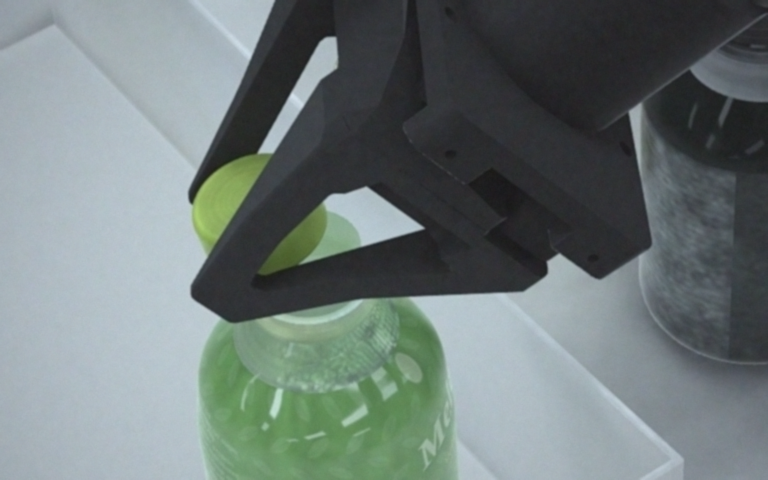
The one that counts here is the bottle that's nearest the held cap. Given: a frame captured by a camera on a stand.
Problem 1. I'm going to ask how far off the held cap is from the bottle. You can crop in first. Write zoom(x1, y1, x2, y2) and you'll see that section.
zoom(90, 160, 380, 450)
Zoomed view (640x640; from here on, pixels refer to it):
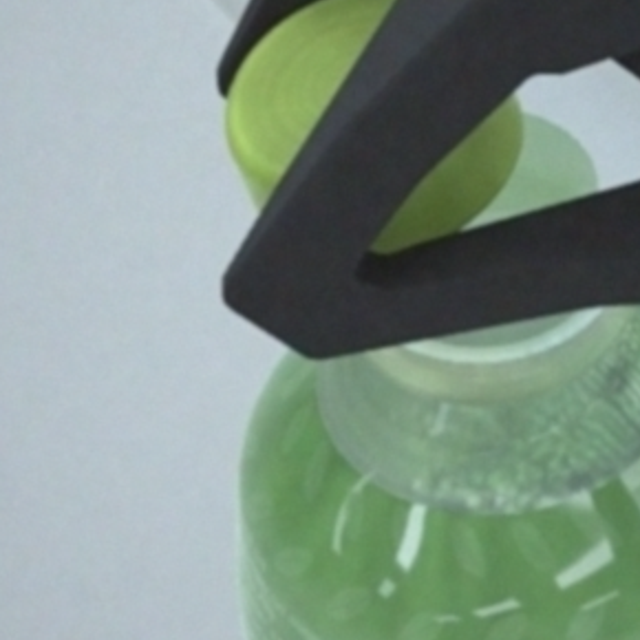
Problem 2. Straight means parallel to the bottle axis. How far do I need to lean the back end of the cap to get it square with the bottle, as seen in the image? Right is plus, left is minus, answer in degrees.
13°
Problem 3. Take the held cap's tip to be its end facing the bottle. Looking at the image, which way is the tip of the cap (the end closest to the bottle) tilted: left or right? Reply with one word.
right
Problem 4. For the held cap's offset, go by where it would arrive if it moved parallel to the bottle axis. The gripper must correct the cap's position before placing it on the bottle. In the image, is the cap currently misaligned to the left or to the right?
To the left
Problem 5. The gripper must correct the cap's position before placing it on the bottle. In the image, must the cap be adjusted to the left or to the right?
To the right
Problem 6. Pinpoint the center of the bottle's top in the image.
(479, 194)
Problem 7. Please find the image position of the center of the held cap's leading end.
(387, 156)
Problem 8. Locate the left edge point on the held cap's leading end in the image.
(252, 194)
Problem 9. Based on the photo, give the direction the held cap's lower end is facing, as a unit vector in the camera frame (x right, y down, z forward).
[0.27, 0.65, 0.71]
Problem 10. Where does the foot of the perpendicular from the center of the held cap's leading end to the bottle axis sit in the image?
(473, 148)
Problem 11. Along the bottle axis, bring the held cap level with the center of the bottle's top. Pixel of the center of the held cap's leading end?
(393, 202)
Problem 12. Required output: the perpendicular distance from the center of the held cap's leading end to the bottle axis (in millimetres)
9.1 mm
